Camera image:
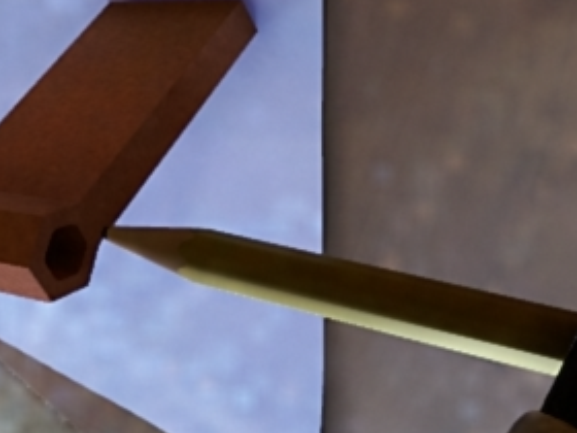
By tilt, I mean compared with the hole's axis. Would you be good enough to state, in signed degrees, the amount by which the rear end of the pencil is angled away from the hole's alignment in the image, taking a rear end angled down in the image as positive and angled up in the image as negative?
+3°
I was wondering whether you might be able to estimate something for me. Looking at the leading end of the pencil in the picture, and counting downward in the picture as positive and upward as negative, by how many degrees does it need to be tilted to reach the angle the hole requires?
+3°
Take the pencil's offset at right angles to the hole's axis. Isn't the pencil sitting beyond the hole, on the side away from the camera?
No
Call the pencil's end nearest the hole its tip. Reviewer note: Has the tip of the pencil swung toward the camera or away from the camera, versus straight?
The tip has swung 9° toward the camera.
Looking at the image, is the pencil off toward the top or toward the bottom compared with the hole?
It's off toward the top of the image.
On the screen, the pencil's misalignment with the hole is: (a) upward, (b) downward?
(a) upward
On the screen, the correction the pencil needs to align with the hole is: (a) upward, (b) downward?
(b) downward
